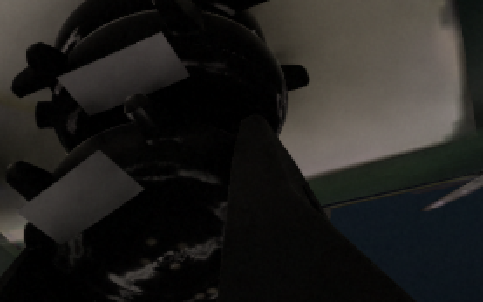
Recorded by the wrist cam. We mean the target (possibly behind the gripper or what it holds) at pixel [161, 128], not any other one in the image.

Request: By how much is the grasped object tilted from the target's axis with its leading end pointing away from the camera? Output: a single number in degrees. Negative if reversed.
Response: +12

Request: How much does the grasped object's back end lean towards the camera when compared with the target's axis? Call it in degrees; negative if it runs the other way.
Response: +12

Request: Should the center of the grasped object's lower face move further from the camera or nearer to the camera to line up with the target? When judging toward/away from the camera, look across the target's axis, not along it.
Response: nearer

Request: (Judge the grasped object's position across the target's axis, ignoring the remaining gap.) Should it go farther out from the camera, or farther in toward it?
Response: Farther in toward the camera, 12.4 mm.
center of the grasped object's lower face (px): (162, 206)
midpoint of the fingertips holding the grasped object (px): (156, 199)
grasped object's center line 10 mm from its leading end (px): (163, 245)
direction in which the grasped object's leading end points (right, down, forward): [0.00, -0.66, 0.75]
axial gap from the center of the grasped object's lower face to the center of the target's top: 8.9 mm
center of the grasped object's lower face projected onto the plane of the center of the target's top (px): (160, 169)
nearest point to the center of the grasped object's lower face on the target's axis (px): (163, 166)
